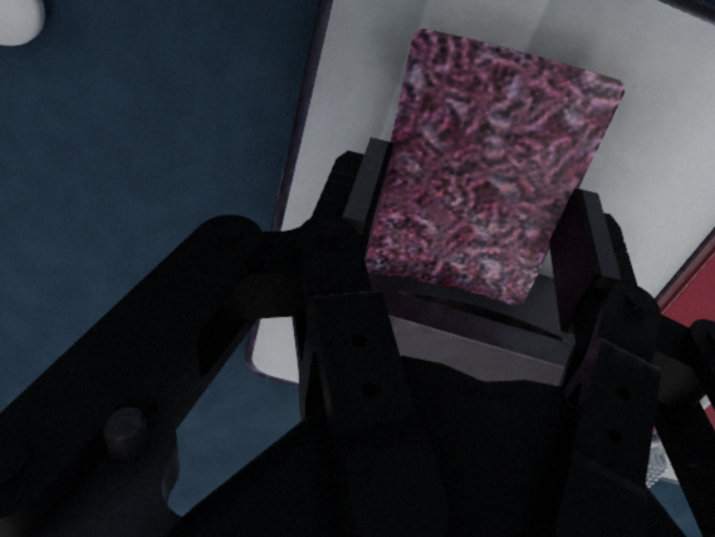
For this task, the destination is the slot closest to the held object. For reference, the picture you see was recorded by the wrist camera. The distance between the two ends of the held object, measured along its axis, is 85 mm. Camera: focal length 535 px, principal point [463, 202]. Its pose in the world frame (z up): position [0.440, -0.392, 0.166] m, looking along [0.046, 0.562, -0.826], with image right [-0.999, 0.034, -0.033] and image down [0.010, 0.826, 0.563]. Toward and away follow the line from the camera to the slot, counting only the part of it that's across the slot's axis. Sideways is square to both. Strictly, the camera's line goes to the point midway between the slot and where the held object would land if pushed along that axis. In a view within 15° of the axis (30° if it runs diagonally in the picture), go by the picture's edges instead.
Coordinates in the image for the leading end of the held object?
[443, 287]
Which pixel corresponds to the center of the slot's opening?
[486, 313]
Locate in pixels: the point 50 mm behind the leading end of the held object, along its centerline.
[485, 168]
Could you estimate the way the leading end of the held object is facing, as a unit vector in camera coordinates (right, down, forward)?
[-0.26, 0.77, 0.58]
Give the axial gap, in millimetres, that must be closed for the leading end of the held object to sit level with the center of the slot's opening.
3.3 mm
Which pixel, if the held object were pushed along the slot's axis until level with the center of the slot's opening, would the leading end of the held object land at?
[440, 294]
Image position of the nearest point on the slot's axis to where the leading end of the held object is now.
[490, 307]
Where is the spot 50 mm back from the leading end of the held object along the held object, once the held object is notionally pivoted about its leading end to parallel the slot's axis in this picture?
[502, 169]
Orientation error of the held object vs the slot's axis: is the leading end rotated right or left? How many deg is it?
right, 5 degrees
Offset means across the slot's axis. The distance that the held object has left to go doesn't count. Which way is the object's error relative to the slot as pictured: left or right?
Left
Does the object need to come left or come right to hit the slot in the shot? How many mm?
Right, 17.1 mm
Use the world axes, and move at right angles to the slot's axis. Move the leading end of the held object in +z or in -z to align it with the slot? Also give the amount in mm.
+z, 2.6 mm
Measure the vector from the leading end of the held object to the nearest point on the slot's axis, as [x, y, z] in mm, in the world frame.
[-15.8, 6.7, 2.6]
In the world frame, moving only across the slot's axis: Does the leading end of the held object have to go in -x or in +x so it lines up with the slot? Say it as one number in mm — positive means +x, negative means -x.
-15.8
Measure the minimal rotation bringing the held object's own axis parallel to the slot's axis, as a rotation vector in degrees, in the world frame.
[2, -1, -6]
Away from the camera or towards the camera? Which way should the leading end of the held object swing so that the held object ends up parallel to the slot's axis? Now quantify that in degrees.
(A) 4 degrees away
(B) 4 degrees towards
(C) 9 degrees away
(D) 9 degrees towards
B
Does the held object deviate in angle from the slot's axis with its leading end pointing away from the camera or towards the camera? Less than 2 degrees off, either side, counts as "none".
away
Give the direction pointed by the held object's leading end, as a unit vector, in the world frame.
[0.29, 0.96, -0.04]
